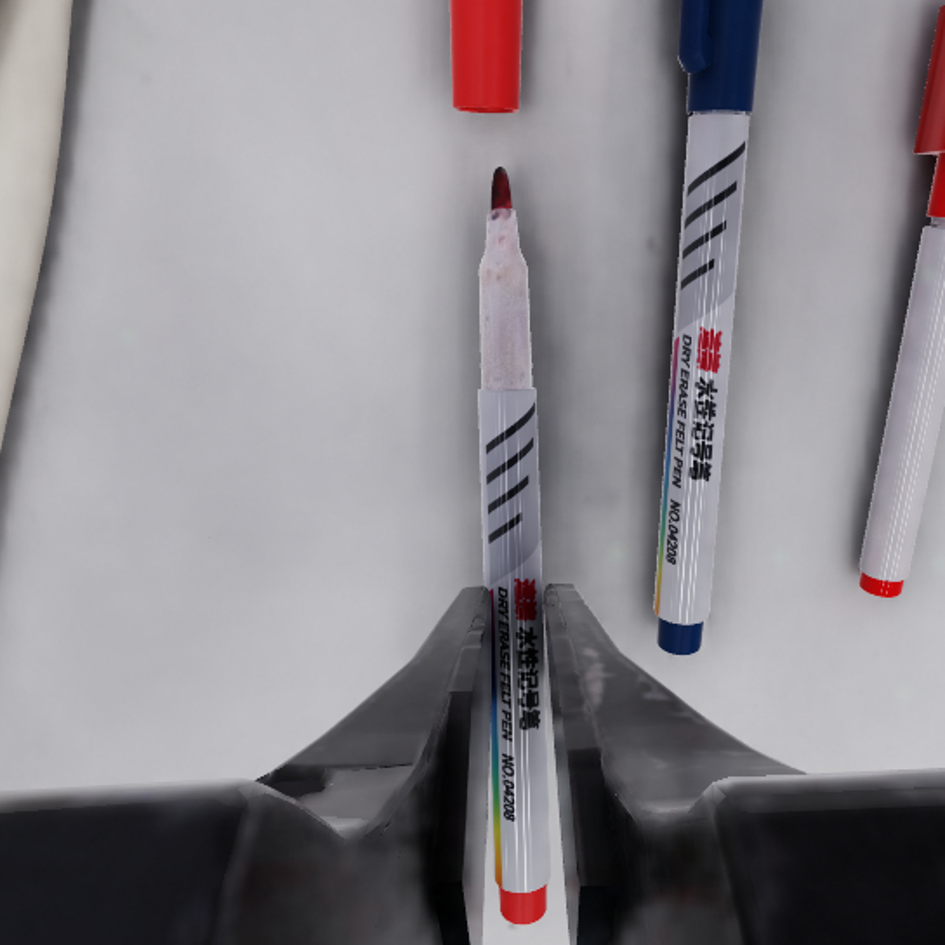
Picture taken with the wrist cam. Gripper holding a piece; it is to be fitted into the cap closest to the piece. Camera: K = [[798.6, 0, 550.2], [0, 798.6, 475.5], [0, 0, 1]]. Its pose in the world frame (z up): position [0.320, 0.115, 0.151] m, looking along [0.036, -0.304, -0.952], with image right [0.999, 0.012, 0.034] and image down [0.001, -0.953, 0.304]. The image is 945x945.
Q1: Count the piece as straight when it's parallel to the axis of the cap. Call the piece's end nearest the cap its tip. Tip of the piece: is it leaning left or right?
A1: Left.
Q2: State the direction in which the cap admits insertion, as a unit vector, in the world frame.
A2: [0.02, 1.00, 0.03]
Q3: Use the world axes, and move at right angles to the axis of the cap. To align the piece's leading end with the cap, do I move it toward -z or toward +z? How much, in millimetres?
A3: Can't tell exactly from this view: probably between 4.0 mm -z and 7.0 mm +z. A closer look or another angle would help.
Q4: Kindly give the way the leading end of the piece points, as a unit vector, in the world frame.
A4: [-0.03, 0.99, -0.14]
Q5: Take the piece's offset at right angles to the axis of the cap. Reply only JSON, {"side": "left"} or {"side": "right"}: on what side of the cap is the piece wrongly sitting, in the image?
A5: {"side": "right"}
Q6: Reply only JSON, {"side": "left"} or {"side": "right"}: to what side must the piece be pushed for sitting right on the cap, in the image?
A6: {"side": "left"}
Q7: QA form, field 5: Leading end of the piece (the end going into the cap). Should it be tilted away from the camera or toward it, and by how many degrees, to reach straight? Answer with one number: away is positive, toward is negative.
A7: -10°
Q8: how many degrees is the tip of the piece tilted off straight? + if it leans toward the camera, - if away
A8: -10°
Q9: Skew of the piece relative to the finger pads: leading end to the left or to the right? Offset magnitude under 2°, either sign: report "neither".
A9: neither
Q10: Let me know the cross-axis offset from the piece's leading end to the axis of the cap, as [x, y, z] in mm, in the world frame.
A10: [-2.4, 0.1, -2.0]
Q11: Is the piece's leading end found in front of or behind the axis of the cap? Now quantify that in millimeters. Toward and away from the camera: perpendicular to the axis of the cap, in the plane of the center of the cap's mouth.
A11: Hard to tell from this view: somewhere between 6.0 mm in front and 6.0 mm behind. A closer look or another angle would help.
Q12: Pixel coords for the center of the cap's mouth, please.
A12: (485, 110)
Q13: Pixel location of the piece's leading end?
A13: (500, 167)
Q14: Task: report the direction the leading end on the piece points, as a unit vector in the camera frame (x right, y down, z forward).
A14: [-0.02, -0.99, -0.17]
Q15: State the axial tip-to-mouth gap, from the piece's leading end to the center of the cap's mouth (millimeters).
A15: 8.7
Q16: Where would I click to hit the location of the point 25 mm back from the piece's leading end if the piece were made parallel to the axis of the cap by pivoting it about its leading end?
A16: (499, 320)
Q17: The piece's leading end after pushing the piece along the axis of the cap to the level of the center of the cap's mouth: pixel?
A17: (500, 109)
